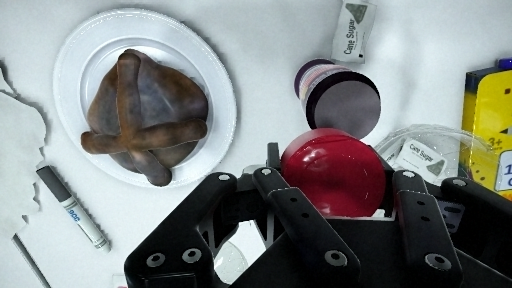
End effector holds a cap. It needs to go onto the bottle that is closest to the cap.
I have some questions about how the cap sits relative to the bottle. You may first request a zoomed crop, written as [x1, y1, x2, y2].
[210, 30, 420, 240]
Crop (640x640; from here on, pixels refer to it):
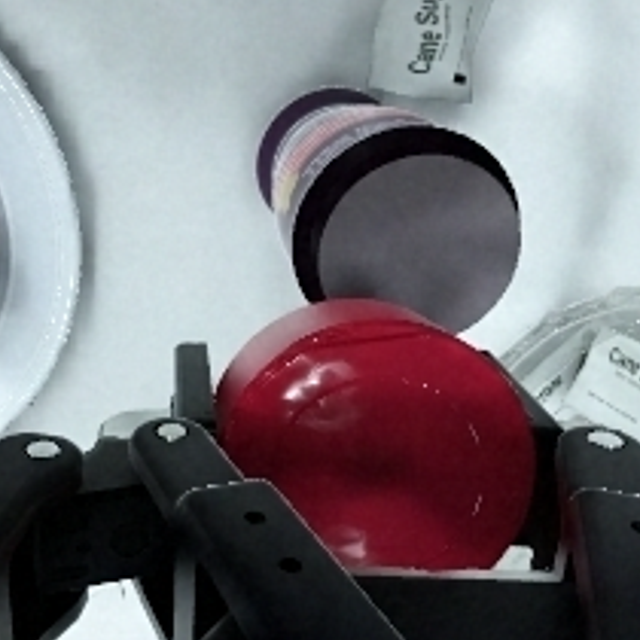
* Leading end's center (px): (345, 435)
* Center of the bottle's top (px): (418, 255)
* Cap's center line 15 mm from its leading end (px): (365, 464)
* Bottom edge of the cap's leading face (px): (337, 563)
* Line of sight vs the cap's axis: 21°
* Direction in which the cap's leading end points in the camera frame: [0.03, -0.20, 0.98]
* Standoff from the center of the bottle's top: 39 mm
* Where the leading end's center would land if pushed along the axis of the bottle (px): (311, 350)
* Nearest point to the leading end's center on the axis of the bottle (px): (483, 321)
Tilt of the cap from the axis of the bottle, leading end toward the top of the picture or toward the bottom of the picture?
Down
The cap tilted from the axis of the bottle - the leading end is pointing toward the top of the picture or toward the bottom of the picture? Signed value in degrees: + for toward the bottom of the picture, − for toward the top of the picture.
11
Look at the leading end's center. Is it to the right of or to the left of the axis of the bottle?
Left
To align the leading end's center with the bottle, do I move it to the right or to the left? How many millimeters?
21 mm right
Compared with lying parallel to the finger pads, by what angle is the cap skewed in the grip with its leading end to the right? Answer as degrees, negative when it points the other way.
0
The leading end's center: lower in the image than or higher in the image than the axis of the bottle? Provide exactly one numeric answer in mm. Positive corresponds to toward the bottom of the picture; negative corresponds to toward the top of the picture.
22
